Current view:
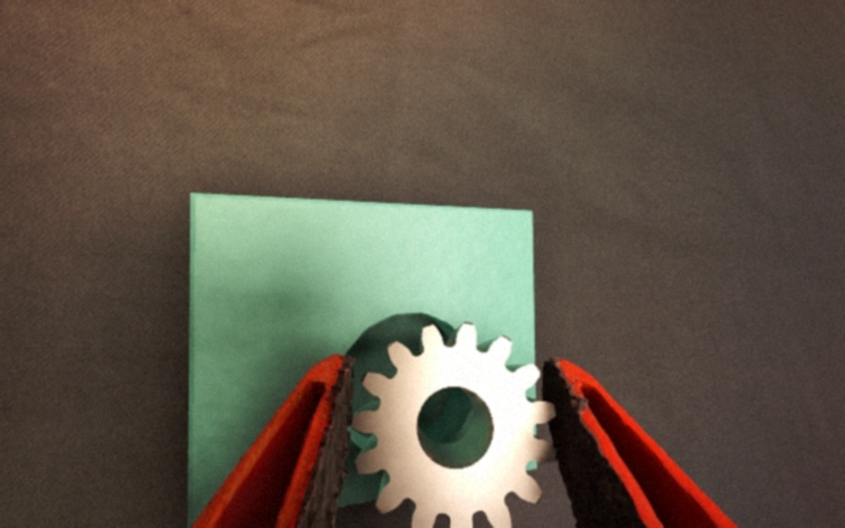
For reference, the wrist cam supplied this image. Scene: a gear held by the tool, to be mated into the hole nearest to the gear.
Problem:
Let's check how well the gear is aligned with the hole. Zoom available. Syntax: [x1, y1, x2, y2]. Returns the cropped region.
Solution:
[240, 228, 540, 528]
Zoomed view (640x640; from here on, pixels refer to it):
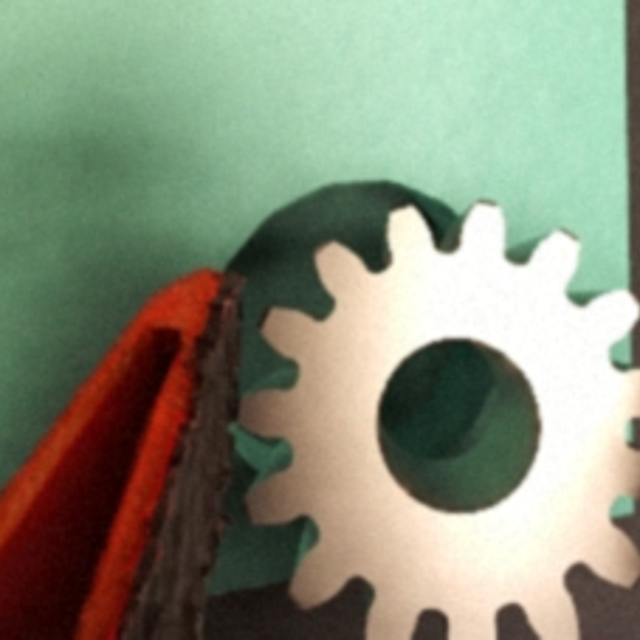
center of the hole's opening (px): (363, 337)
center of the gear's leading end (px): (436, 394)
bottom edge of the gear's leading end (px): (440, 587)
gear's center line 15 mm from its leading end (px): (448, 409)
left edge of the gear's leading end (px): (263, 408)
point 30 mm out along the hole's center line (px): (449, 411)
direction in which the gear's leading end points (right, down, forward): [-0.03, 0.25, 0.97]
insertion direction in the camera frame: [-0.33, 0.03, 0.94]
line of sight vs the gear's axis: 7 degrees
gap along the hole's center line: 14.2 mm
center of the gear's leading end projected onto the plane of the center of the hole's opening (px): (397, 361)
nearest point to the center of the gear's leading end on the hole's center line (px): (398, 367)
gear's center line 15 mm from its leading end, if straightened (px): (489, 439)
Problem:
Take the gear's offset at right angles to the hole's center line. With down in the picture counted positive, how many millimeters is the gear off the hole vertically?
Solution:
3.8 mm
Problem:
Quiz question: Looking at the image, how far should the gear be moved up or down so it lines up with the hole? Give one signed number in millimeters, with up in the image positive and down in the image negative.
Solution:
+3.8 mm
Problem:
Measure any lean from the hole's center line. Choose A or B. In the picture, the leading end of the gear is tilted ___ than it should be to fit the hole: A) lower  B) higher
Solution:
A
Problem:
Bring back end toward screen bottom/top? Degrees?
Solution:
Toward screen bottom, 13°
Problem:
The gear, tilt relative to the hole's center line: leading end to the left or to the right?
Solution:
right
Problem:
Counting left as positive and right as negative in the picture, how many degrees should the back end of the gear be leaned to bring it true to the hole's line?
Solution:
-17°
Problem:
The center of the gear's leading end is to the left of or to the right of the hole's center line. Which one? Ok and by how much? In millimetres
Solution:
5.0 mm right
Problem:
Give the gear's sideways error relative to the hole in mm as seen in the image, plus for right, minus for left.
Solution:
+5.0 mm
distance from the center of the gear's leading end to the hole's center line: 6.2 mm
